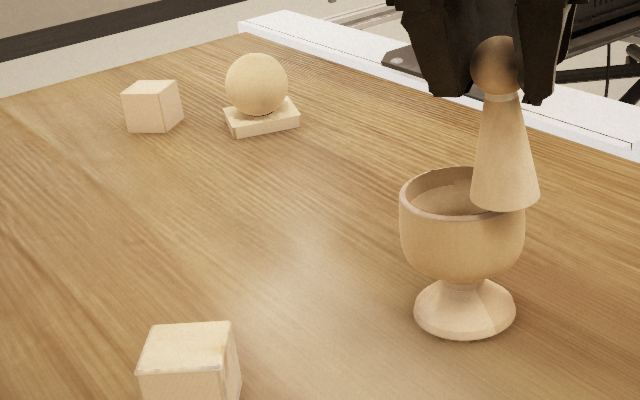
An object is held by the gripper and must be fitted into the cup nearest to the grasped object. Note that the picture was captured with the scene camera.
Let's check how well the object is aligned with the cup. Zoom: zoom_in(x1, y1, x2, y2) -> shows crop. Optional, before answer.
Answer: zoom_in(300, 0, 640, 340)
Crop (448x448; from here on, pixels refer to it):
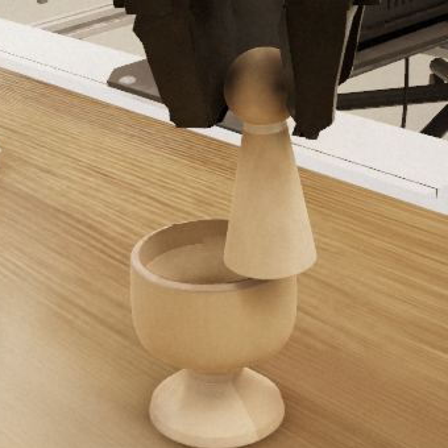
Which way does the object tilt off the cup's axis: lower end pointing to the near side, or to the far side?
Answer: far side
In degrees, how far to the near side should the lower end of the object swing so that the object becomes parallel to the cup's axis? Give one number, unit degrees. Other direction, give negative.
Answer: 2.2
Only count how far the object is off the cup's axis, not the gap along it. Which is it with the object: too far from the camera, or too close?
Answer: Too close to the camera, 15.4 mm.
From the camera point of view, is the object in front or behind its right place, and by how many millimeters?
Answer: In front, 15.4 mm
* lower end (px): [269, 257]
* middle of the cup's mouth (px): [211, 251]
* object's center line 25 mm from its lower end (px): [266, 174]
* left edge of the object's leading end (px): [223, 259]
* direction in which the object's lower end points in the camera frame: [0.13, 0.87, 0.47]
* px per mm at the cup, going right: 3.5
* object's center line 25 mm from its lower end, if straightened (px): [268, 173]
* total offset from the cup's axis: 22.4 mm
